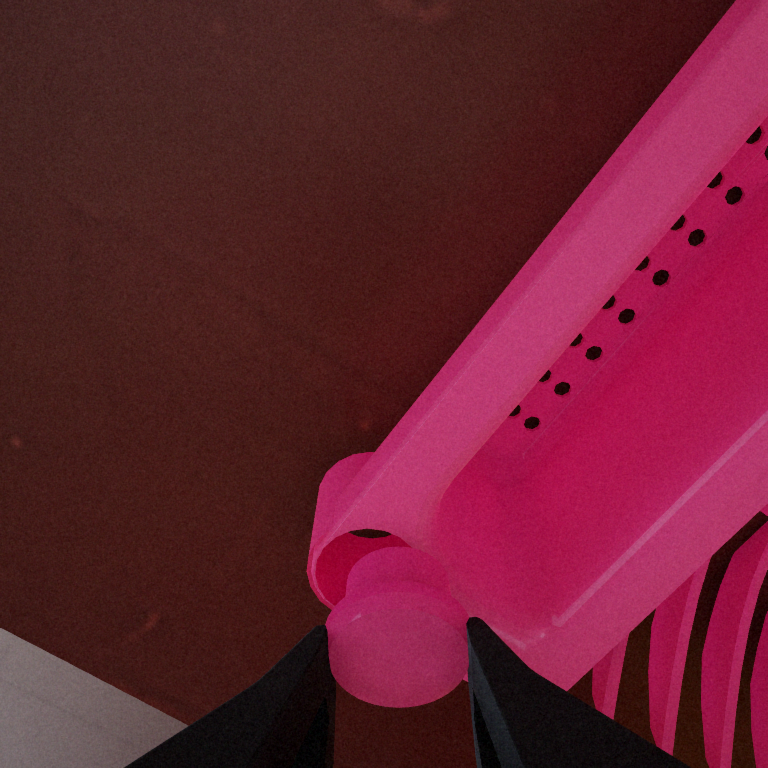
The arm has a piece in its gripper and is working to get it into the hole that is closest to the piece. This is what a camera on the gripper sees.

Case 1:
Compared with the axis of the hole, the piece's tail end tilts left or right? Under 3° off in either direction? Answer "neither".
neither
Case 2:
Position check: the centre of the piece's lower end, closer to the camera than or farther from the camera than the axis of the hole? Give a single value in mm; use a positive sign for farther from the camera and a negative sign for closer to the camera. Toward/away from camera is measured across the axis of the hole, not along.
-2.3
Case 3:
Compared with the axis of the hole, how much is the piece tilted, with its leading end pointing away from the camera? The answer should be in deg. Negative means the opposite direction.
-6
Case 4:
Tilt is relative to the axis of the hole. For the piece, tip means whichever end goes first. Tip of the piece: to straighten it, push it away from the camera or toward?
Away
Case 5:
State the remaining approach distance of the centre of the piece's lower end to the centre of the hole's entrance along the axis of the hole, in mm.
7.2 mm
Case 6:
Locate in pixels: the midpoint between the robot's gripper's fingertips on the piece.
(399, 648)
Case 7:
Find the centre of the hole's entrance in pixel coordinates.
(368, 573)
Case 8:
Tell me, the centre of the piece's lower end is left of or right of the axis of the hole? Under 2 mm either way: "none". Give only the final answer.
Right
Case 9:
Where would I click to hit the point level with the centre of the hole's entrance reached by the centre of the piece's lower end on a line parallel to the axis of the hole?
(397, 565)
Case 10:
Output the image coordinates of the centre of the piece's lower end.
(398, 586)
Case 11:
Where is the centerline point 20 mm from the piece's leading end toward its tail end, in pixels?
(398, 660)
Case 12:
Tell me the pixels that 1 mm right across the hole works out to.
4.5
